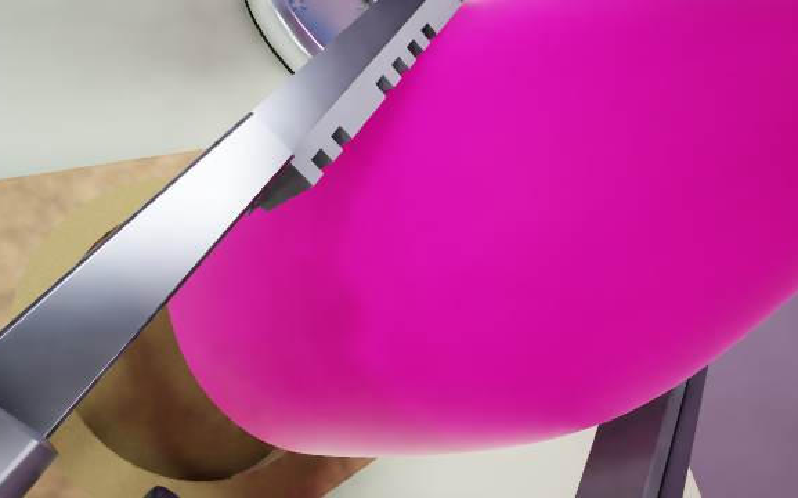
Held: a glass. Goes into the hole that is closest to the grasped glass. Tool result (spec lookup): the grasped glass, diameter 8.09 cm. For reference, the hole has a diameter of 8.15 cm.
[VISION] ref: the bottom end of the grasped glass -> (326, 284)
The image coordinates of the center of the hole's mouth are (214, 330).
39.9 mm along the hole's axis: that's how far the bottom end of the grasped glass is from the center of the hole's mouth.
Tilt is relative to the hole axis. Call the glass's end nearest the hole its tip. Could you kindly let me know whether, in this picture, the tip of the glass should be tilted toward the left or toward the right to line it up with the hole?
The tip should be tilted toward the right.

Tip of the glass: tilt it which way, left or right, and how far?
5° to the right

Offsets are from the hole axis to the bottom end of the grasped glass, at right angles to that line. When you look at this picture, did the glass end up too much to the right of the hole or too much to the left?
right

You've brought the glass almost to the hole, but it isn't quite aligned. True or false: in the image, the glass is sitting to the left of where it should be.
False

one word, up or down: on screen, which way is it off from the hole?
up

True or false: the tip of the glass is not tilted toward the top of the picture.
False

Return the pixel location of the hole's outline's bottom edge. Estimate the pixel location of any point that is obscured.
(194, 481)

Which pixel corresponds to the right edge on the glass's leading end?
(441, 315)

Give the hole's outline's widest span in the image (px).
284

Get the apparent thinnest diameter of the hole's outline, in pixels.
271

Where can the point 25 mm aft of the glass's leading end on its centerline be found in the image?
(388, 261)

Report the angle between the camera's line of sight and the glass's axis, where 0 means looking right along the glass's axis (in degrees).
35

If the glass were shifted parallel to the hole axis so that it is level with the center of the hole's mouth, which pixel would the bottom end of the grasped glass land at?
(264, 328)
